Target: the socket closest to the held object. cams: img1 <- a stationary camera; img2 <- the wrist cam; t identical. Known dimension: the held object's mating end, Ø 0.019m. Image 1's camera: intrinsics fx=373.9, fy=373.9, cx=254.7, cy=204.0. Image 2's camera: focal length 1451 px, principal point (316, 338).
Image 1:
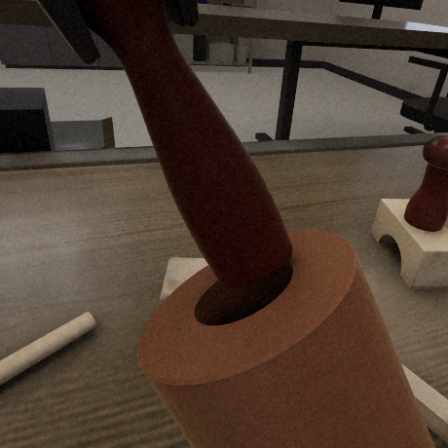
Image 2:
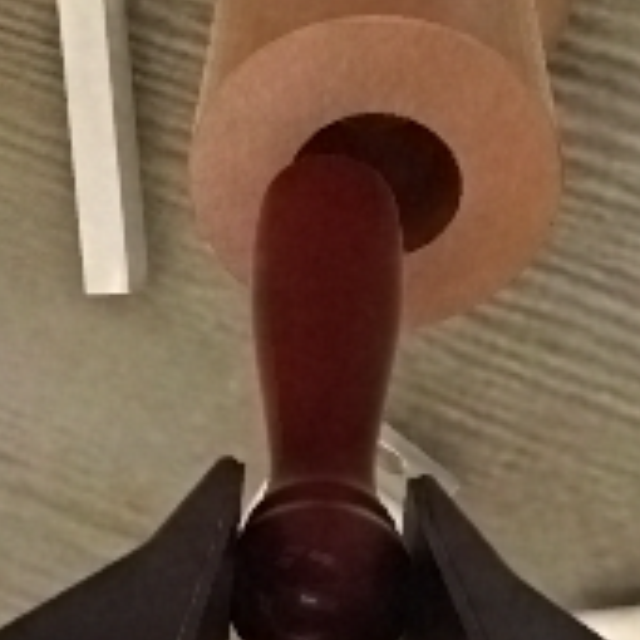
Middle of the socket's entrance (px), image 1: (243, 288)
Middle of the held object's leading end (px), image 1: (257, 265)
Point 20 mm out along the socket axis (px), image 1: (200, 205)
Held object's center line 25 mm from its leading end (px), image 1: (206, 164)
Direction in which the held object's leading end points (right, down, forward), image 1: [0.42, 0.87, 0.25]
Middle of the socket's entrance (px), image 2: (374, 188)
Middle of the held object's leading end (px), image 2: (329, 209)
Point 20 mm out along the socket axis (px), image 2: (374, 282)
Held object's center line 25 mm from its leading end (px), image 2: (324, 331)
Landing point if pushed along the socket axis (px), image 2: (329, 203)
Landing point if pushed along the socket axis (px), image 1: (260, 271)
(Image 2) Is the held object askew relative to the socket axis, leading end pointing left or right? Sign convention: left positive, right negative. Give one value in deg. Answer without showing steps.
0
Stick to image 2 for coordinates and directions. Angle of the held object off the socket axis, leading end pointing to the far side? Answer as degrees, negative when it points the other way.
0
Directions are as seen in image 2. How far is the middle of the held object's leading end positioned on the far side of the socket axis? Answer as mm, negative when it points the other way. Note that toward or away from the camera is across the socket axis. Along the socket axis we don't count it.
2.4
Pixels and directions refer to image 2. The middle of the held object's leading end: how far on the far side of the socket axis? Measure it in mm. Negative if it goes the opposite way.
2.4
